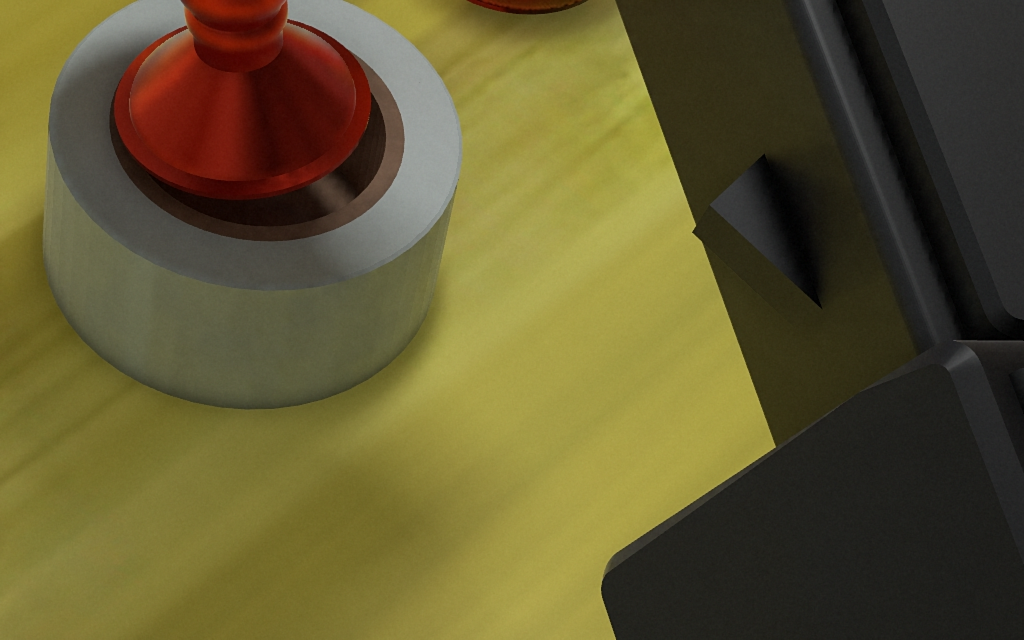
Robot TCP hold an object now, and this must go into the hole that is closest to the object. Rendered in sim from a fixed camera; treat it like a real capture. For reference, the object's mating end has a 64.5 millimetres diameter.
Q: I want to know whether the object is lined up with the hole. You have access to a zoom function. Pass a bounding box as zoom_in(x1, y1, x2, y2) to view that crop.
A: zoom_in(0, 0, 490, 490)
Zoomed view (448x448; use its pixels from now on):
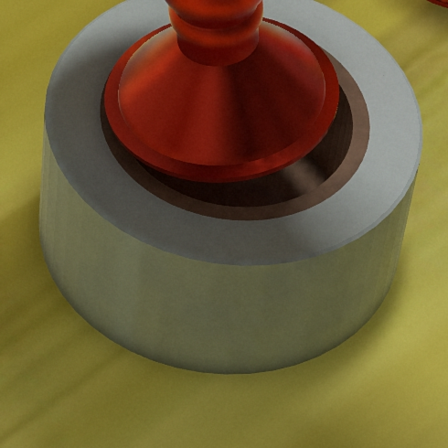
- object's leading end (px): (222, 98)
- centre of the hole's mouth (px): (235, 116)
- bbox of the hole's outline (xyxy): [118, 30, 352, 206]
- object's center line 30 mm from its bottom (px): (216, 18)
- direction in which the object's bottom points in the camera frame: [-0.02, 0.66, 0.75]
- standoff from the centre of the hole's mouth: 5.6 mm
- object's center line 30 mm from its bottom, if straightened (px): (231, 23)
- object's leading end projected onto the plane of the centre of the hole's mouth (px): (220, 112)
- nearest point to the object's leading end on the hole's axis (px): (237, 102)
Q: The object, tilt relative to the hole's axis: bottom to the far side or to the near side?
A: near side
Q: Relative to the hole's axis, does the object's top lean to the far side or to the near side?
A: far side
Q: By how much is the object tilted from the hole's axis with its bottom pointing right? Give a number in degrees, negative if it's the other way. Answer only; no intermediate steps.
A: 8
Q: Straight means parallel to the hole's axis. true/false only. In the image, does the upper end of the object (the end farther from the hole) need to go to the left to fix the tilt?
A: false
